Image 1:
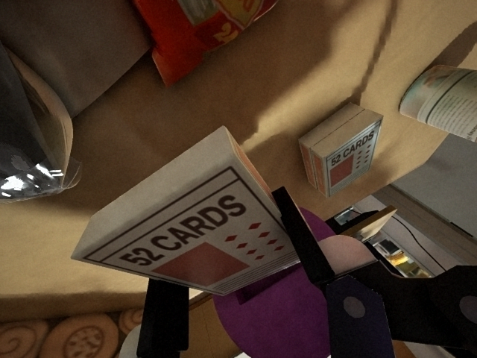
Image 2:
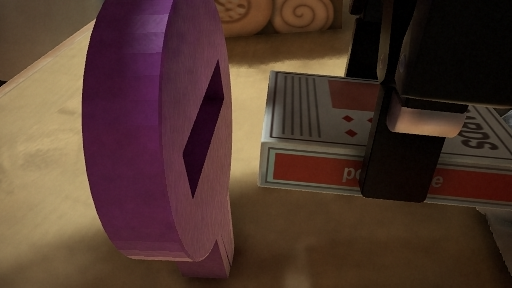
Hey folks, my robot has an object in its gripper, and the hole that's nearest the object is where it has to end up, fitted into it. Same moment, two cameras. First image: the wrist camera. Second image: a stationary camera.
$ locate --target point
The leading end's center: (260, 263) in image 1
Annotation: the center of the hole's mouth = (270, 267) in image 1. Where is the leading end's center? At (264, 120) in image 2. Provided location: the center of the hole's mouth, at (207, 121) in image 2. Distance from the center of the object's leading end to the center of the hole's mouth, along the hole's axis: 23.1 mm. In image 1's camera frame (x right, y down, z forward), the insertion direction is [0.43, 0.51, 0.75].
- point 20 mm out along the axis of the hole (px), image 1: (262, 263)
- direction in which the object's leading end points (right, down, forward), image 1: [0.50, 0.58, 0.65]
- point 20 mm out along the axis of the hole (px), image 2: (256, 120)
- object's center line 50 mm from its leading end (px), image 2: (393, 132)
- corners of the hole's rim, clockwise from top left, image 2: (218, 57), (224, 98), (192, 200), (182, 154)
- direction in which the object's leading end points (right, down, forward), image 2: [-1.00, -0.09, 0.03]
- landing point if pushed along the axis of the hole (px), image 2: (206, 121)
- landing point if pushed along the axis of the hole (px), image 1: (270, 267)
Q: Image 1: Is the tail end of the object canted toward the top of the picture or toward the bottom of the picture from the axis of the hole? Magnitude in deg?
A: up, 4 degrees
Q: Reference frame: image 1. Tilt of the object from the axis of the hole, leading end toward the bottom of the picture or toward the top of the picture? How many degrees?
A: down, 4 degrees
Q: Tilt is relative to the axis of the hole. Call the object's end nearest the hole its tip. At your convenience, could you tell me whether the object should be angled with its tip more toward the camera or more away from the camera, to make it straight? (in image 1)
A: Away
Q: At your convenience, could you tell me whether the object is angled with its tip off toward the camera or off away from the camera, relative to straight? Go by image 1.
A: Toward
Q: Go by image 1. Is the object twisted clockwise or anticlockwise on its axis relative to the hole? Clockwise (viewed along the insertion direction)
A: clockwise
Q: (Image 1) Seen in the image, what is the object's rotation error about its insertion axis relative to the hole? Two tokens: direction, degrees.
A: clockwise 8
